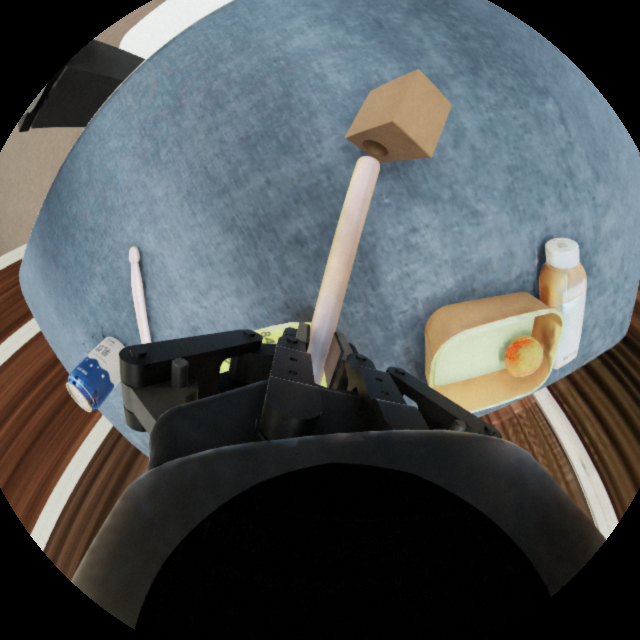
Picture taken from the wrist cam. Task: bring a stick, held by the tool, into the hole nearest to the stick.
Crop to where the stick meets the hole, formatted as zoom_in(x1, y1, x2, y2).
zoom_in(310, 110, 430, 230)
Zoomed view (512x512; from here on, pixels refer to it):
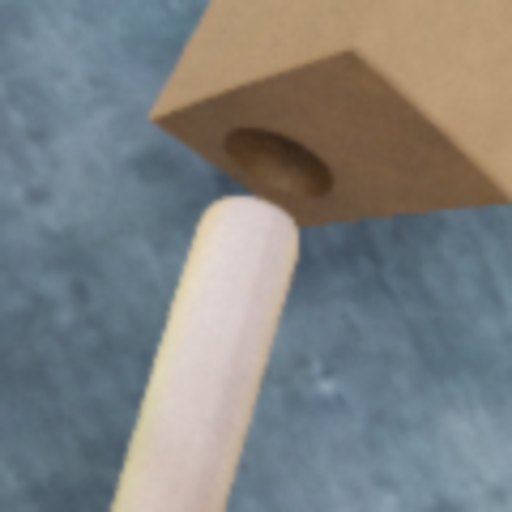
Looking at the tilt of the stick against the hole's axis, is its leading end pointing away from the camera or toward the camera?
Away
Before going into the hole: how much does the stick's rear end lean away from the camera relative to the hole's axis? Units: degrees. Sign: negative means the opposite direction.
-6.1
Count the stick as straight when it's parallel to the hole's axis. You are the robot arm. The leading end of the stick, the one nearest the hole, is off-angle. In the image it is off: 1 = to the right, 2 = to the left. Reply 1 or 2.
2
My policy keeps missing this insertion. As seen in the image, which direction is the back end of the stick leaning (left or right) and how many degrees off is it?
Right, 8.2 degrees
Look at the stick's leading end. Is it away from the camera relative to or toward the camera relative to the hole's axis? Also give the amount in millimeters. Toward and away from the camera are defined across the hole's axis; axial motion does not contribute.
Away, 3 mm
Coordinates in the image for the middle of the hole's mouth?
(279, 162)
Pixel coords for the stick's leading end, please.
(255, 213)
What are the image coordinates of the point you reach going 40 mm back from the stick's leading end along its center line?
(191, 445)
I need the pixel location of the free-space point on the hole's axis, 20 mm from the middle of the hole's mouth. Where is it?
(228, 267)
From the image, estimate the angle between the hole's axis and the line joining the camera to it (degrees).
62.1 degrees
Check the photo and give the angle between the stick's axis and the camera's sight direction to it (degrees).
59.4 degrees
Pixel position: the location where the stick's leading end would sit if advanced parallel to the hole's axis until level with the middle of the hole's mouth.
(275, 171)
